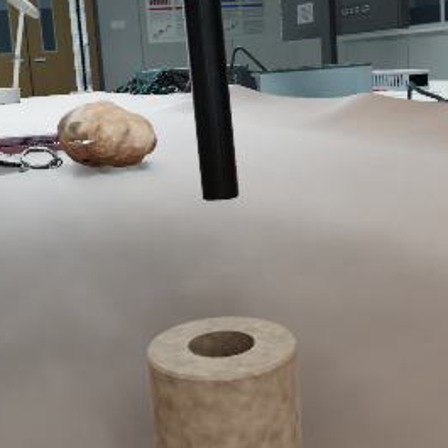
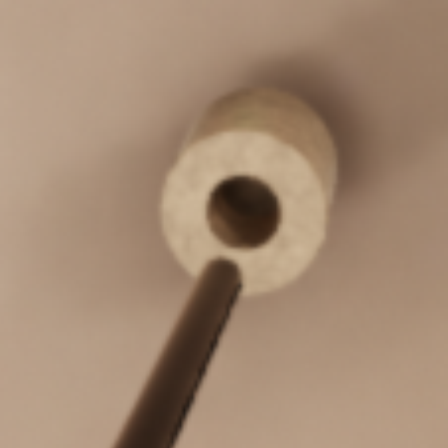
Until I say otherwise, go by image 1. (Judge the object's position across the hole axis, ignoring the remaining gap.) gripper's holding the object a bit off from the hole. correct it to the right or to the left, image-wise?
to the left
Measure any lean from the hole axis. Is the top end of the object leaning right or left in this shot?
Left.
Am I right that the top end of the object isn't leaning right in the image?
Yes
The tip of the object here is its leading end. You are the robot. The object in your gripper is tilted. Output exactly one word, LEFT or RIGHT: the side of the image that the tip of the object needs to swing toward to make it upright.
LEFT
